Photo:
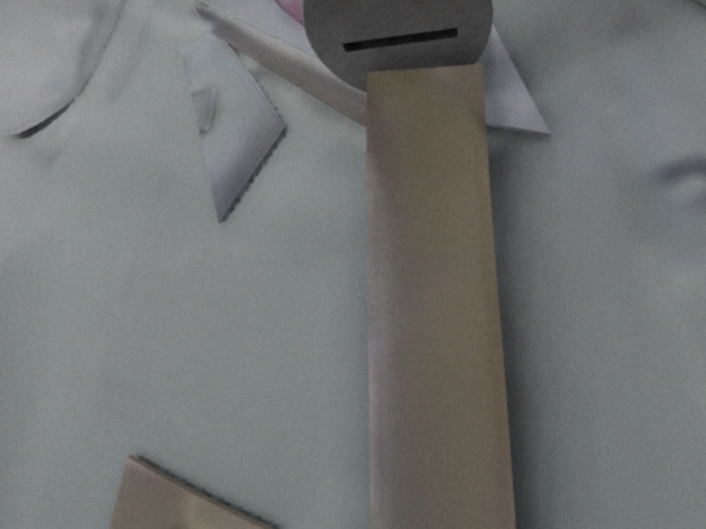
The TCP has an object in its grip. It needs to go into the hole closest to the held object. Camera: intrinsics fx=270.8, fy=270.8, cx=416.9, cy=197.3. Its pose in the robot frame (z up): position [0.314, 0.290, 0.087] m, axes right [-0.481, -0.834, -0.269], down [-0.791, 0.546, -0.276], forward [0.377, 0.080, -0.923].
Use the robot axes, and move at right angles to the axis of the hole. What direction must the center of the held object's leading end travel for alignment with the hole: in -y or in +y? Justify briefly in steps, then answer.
Move right ≈ -5.7 mm, along [-0.45, -0.85, -0.26]
Move away from the camera ≈ 1.1 mm, along [0.12, 0.23, -0.97]
y: -5.7 × -0.85 + 1.1 × 0.23 = 5.1 mm
Answer: +y

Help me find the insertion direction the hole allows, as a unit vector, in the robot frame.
[0.88, -0.47, 0.00]

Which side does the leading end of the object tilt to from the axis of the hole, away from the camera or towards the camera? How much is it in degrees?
Towards, 7°

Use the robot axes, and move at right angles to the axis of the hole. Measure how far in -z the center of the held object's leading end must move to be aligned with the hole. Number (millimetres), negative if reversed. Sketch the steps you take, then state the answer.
Move right ≈ -5.7 mm, along [-0.45, -0.85, -0.26]
Move away from the camera ≈ 1.1 mm, along [0.12, 0.23, -0.97]
z: -5.7 × -0.26 + 1.1 × -0.97 = 0.4 mm
Answer: -0.4

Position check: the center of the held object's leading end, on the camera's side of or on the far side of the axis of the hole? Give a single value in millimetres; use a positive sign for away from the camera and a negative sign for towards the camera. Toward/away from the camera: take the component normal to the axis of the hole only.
-1.1

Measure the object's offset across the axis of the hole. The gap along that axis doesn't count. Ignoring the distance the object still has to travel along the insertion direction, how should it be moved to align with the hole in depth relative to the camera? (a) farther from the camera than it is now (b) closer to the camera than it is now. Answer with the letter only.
a

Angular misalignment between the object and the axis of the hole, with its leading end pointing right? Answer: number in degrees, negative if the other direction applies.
0

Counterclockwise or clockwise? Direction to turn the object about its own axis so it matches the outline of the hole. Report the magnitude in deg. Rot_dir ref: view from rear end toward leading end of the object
0°

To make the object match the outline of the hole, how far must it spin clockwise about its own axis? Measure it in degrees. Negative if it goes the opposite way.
0

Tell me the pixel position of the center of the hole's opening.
(399, 40)

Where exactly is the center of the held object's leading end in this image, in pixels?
(423, 67)

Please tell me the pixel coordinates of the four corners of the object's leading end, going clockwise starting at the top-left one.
(367, 72), (482, 59), (482, 63), (368, 75)

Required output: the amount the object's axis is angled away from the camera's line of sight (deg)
54°

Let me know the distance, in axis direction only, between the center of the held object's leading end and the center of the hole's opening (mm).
9.7 mm

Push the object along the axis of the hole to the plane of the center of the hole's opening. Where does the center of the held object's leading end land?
(422, 35)

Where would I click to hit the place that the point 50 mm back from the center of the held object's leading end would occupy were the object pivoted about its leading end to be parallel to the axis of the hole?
(435, 289)
